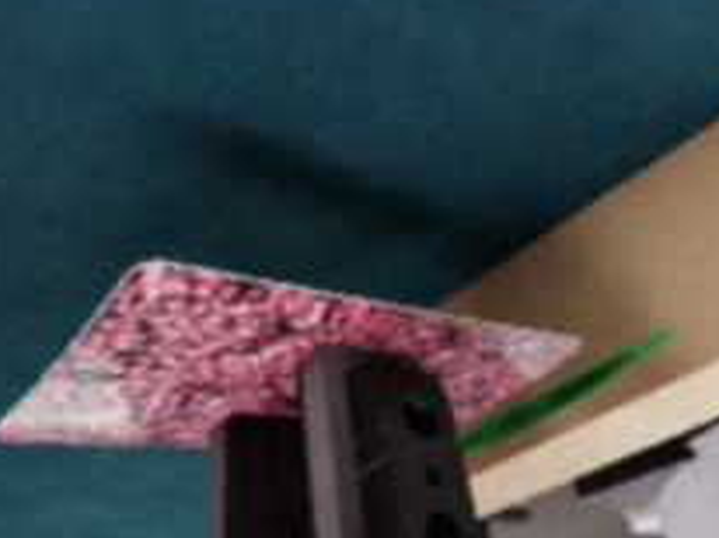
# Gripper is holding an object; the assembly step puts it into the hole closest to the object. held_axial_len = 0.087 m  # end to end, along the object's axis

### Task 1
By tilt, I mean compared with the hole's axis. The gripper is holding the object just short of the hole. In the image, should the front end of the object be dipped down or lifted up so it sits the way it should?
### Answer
down
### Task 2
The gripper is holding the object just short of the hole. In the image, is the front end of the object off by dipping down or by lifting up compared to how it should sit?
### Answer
up
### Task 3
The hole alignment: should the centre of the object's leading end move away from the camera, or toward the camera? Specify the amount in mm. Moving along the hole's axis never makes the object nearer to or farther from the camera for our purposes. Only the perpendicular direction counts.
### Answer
5.0 mm toward
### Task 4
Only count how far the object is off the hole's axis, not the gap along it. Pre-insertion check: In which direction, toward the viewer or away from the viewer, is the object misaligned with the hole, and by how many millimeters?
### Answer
Away from the viewer, 5.0 mm
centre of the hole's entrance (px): (525, 415)
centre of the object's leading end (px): (482, 406)
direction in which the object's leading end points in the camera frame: [0.76, 0.24, 0.60]
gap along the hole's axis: 7.7 mm
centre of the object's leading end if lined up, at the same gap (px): (501, 409)
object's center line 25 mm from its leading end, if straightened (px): (393, 385)
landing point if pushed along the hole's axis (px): (506, 412)
